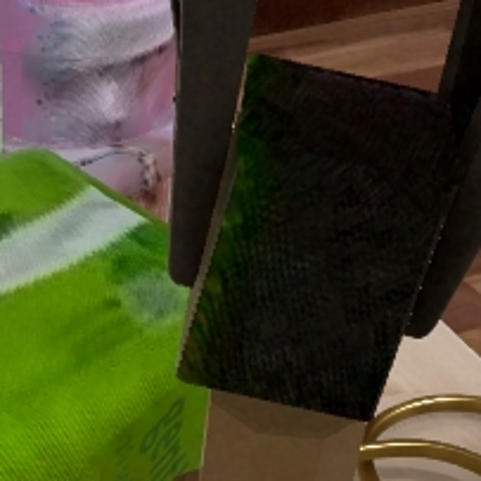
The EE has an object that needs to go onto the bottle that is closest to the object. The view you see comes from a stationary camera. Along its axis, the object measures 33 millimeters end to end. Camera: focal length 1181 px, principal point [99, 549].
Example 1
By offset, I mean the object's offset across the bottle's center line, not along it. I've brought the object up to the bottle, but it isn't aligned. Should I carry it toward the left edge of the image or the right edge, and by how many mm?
The right edge, 2.5 mm
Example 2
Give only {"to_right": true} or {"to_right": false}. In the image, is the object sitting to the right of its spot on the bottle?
{"to_right": false}
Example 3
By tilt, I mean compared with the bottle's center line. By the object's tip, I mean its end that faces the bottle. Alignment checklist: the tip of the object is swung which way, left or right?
left
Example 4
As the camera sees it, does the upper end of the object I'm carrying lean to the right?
Yes
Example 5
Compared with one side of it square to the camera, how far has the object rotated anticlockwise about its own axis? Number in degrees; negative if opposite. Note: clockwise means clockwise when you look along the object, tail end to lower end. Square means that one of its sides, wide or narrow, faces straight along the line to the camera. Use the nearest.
8
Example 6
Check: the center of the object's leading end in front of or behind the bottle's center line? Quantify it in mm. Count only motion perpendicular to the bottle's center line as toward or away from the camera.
Behind, 6.7 mm
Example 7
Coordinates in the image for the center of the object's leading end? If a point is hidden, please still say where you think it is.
[278, 337]
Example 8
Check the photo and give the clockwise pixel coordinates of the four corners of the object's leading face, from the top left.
[194, 261], [371, 299], [374, 424], [173, 380]
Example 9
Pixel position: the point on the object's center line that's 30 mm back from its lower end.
[341, 141]
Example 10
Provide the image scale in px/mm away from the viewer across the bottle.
4.2
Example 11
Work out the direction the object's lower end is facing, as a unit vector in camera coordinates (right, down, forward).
[-0.15, 0.69, 0.70]
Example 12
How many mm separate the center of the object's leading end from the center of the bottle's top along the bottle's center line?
3.7 mm
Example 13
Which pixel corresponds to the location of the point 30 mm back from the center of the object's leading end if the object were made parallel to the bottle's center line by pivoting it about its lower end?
[311, 136]
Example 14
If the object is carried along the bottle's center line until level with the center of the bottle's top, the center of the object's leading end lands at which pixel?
[275, 358]
